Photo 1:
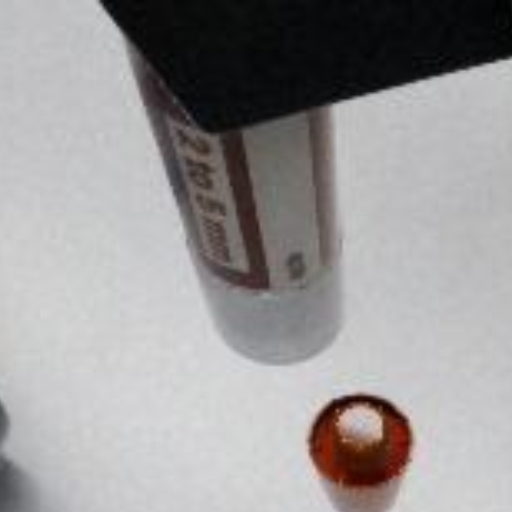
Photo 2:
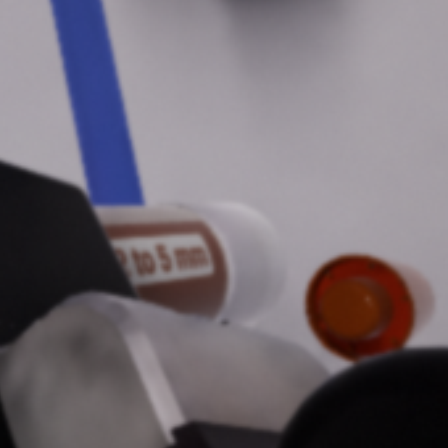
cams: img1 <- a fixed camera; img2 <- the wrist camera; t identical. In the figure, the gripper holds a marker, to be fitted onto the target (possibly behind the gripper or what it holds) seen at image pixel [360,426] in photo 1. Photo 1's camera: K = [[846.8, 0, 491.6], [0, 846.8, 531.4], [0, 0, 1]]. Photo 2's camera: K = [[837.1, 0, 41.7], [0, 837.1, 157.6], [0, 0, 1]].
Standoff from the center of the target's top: 33 mm
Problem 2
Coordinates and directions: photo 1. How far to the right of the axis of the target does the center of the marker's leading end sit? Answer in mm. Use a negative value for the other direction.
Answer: -10
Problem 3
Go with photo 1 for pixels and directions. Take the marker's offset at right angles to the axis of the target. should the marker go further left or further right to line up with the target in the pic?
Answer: further right
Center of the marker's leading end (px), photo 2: x=229, y=264
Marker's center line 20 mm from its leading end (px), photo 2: x=154, y=274
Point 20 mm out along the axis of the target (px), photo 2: x=302, y=321
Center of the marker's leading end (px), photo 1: x=279, y=306
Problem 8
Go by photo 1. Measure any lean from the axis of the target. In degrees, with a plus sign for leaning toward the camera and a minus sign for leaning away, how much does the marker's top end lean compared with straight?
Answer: +2.0°
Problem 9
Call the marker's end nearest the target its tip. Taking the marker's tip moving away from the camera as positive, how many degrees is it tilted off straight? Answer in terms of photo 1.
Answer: 2.0°
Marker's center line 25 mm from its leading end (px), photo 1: x=255, y=179
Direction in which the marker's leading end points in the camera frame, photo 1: [-0.14, 0.29, 0.95]
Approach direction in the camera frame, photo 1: [-0.13, 0.32, 0.94]
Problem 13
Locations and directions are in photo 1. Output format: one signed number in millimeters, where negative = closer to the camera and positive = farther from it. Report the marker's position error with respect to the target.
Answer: 3
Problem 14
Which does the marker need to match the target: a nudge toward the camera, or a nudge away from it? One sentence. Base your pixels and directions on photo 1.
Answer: It needs a nudge toward the camera.
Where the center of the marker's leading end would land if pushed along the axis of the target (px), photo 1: x=299, y=417
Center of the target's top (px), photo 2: x=346, y=310
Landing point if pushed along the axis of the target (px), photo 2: x=313, y=257
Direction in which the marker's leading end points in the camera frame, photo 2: [0.64, 0.04, 0.77]
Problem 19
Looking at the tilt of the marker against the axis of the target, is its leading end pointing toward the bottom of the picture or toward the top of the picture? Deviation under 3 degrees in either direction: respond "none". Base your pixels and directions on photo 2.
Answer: none
